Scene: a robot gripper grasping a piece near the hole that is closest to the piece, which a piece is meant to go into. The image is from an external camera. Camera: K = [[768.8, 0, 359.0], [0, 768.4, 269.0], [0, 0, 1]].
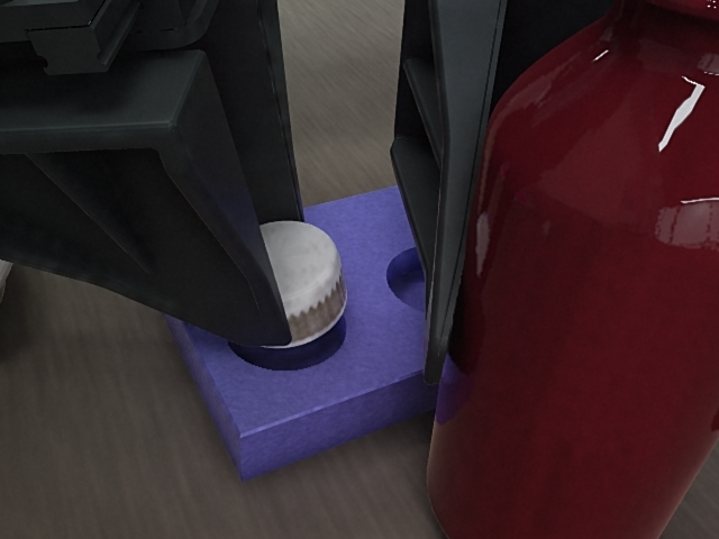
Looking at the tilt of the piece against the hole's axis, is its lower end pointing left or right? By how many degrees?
right, 10°

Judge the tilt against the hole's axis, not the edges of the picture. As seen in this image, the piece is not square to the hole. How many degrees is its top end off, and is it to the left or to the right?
10 degrees, to the left

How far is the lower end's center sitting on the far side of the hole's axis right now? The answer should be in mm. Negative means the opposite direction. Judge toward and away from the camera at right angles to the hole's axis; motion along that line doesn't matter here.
2.5

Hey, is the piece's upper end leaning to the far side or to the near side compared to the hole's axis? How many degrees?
near side, 5°

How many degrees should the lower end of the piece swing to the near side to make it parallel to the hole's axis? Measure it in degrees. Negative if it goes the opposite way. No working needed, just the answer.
5

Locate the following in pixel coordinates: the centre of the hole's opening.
[285, 326]

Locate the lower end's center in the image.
[287, 302]

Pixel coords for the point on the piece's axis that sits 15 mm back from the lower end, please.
[276, 259]

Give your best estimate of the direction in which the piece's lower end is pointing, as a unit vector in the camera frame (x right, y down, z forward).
[0.11, 0.71, 0.70]

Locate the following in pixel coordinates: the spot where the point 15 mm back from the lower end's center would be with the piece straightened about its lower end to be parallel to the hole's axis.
[287, 255]

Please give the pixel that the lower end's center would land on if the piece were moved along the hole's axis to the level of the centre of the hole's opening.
[287, 319]
